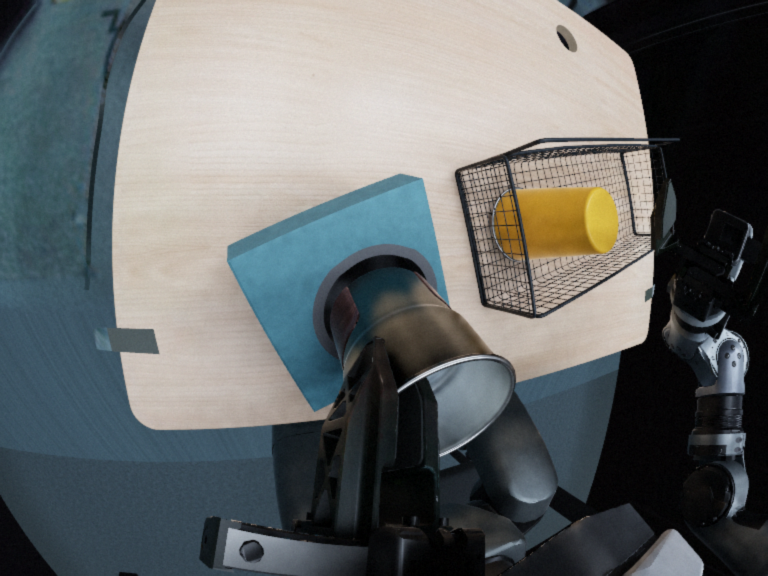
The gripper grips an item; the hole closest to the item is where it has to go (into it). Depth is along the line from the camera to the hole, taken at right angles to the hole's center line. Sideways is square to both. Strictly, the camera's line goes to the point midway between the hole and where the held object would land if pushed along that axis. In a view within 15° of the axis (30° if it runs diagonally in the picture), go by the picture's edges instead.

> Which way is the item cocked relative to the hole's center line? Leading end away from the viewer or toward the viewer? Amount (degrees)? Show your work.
Leading end at [382, 312]
50 mm back along its center line: [413, 368]
If it were straight, that would be at [422, 356]
The difference has a component of 4.2 px away from the viewer
At about 1.33 px/mm, that's 4.2 / 1.33 = 3.2 mm
Its rear end leans asin(3.2 / 50) = 4° that way, so its leading end points toward the viewer
So: toward, 4°
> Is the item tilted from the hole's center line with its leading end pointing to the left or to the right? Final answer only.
right
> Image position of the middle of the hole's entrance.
[379, 308]
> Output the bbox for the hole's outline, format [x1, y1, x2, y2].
[323, 255, 428, 356]
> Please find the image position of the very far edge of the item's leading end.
[407, 338]
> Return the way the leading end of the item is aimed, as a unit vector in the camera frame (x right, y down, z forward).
[-0.33, -0.52, 0.79]
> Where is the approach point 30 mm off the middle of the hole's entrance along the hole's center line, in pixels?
[401, 331]
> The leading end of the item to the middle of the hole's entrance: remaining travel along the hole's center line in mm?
5.4 mm
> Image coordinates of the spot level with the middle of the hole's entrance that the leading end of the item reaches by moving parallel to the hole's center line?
[378, 308]
